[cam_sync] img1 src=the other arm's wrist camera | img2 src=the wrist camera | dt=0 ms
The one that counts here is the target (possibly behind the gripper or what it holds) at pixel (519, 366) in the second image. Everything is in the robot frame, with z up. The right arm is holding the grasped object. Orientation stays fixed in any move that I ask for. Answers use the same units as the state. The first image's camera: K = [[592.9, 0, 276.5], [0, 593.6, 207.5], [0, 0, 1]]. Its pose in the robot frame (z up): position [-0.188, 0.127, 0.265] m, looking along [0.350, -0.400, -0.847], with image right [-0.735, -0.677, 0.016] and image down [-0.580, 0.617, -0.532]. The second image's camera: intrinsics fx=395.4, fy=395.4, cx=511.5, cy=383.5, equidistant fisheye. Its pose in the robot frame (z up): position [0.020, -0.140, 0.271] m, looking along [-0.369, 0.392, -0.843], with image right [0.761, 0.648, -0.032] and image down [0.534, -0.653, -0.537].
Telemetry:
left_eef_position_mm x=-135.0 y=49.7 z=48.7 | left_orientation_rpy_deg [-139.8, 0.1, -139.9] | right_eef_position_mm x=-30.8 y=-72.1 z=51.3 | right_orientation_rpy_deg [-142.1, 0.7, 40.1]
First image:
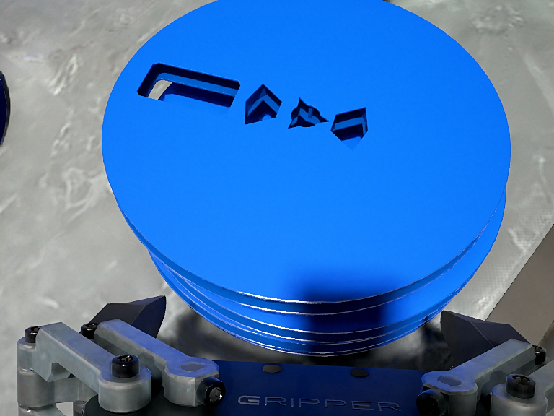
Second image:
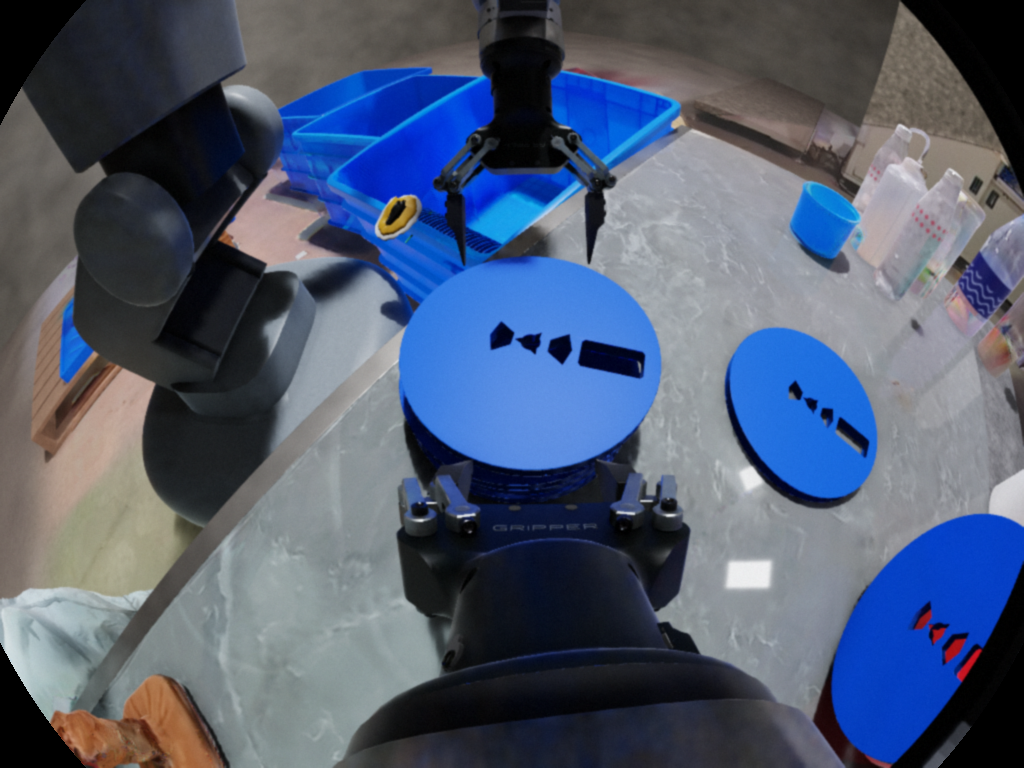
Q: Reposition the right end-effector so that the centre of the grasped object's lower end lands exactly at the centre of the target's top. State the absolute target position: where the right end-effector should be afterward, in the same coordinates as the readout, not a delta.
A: x=-36.9 y=-77.4 z=34.2
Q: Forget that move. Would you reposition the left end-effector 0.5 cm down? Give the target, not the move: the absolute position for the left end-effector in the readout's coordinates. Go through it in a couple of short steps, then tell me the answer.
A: Now at x=-135.0 y=49.7 z=48.7
Move by x=0.0 y=0.0 z=-5.0
x: -135.0 + 0.0 = -135.0
y: 49.7 + 0.0 = 49.7
z: 48.7 - 5.0 = 43.7
Answer: x=-135.0 y=49.7 z=43.7
